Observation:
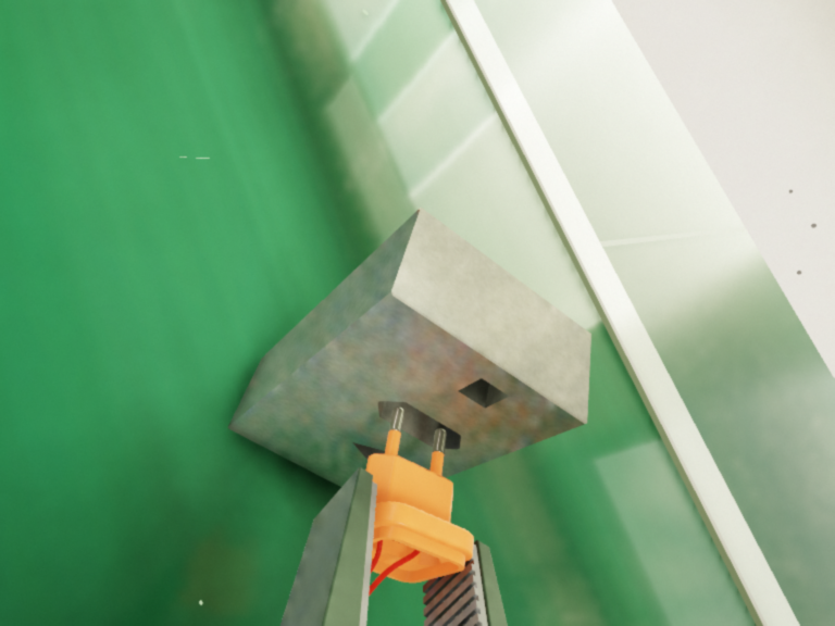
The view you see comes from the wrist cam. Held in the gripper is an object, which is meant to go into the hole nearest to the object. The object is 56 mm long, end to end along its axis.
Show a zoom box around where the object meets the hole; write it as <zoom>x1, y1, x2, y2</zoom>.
<zoom>200, 266, 560, 626</zoom>
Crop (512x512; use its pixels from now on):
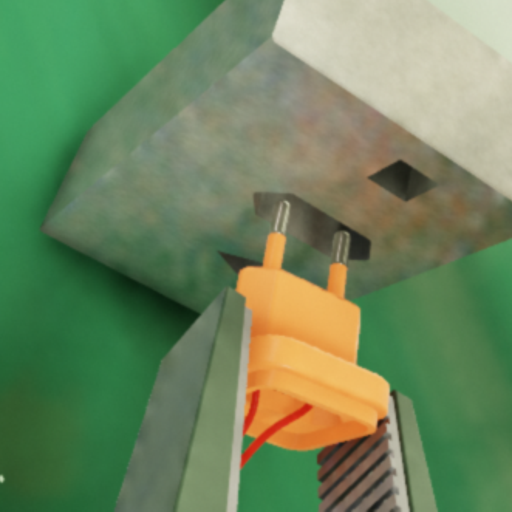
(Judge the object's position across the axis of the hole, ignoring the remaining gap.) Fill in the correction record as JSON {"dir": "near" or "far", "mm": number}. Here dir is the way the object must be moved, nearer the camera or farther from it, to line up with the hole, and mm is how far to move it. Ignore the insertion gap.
{"dir": "far", "mm": 7}
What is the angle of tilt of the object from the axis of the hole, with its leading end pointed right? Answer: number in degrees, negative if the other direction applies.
-5
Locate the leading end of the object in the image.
(313, 218)
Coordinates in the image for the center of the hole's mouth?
(312, 227)
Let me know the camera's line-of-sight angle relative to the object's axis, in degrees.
60°
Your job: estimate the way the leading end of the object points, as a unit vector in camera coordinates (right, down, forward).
[0.13, -0.75, 0.64]
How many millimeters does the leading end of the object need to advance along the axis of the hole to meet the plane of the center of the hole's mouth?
1 mm
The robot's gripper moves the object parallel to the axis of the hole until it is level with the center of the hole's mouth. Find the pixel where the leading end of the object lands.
(314, 213)
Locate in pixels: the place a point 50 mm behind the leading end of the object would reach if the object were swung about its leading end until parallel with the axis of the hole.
(257, 436)
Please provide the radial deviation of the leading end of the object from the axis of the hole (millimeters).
7 mm
